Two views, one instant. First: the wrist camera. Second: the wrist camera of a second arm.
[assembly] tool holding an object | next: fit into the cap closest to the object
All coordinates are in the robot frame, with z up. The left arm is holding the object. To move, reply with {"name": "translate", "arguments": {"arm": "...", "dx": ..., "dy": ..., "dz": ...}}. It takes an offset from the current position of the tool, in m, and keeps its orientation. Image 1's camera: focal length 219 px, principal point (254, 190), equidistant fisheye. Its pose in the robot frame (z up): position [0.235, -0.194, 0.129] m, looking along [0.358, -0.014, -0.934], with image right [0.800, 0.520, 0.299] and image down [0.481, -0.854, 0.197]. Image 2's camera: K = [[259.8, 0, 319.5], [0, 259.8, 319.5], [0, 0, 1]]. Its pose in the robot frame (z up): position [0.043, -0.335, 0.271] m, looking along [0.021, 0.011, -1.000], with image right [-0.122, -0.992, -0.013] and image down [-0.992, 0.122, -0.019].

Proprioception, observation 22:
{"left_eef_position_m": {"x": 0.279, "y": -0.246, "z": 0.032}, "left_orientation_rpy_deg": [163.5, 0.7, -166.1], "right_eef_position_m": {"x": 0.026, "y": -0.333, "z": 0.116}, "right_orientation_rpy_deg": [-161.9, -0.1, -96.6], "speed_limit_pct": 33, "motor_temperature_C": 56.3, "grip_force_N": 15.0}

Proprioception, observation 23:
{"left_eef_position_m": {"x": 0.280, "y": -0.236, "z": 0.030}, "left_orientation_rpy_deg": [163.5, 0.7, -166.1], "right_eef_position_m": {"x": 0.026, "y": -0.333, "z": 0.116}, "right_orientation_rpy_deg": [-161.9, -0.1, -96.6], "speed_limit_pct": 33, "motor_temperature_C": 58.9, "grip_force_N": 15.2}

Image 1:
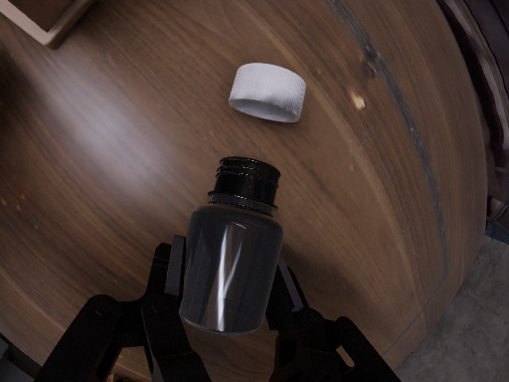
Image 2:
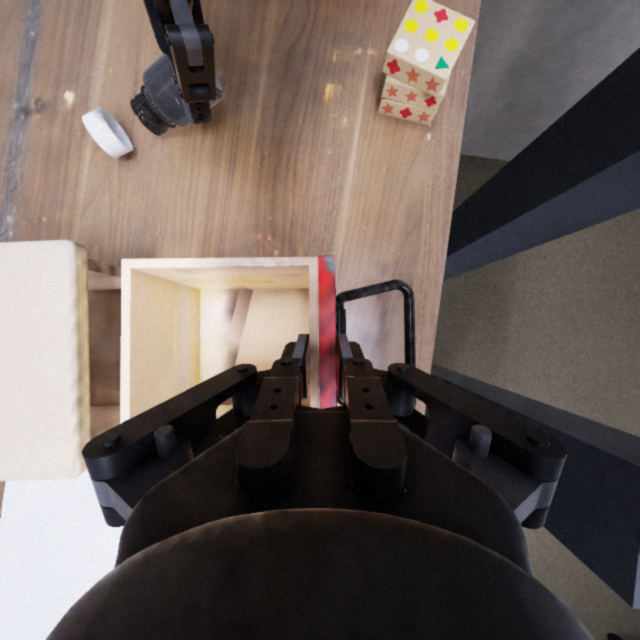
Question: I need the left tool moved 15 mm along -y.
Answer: {"name": "translate", "arguments": {"arm": "left", "dx": 0.000, "dy": -0.015, "dz": 0.000}}

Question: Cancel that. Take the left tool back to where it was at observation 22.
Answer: {"name": "translate", "arguments": {"arm": "left", "dx": -0.001, "dy": -0.010, "dz": 0.002}}

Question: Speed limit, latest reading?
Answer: 33%
